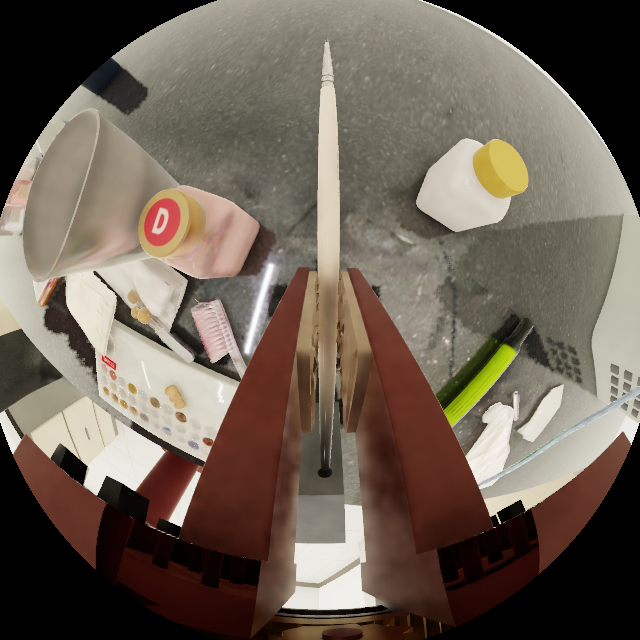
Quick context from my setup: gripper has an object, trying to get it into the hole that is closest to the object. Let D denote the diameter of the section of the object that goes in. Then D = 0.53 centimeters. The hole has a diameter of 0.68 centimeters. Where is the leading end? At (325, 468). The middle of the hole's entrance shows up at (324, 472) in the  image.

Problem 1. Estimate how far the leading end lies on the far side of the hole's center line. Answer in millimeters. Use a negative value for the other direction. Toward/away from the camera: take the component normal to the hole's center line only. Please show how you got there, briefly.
Leading end at (325, 468), hole at (324, 472)
Gap along the axis ≈ 4.7 mm
Pushed straight in, it lands at (325, 474)
Its miss has a component of 2.1 px to the near side
Scale that way ≈ 1.55 px/mm
Offset = 2.1 / 1.55 = 1.4 mm
=> -1.4
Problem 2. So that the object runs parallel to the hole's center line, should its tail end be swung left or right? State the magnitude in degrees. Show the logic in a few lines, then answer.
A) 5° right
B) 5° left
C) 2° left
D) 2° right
Leading end at (325, 468)
50 mm back along its center line: (327, 371)
If it were straight, that would be at (314, 369)
The difference has a component of 12.2 px right
At about 2.96 px/mm, that's 12.2 / 2.96 = 4.1 mm
Its tail end leans asin(4.1 / 50) = 5° that way, so its leading end points left
=> B
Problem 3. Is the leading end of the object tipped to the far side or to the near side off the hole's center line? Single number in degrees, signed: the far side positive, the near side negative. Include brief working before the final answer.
Leading end at (325, 468)
50 mm back along its center line: (327, 371)
If it were straight, that would be at (314, 369)
The difference has a component of 3.0 px to the near side
At about 1.2 px/mm, that's 3.0 / 1.2 = 2.5 mm
Its tail end leans asin(2.5 / 50) = 3° that way, so its leading end points to the far side
=> 3
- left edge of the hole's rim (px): (317, 473)
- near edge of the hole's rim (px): (325, 477)
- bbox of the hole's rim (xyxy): [317, 467, 332, 477]
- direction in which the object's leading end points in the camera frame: [0.00, 0.97, 0.25]
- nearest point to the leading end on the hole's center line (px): (324, 466)
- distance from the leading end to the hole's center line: 1.4 mm
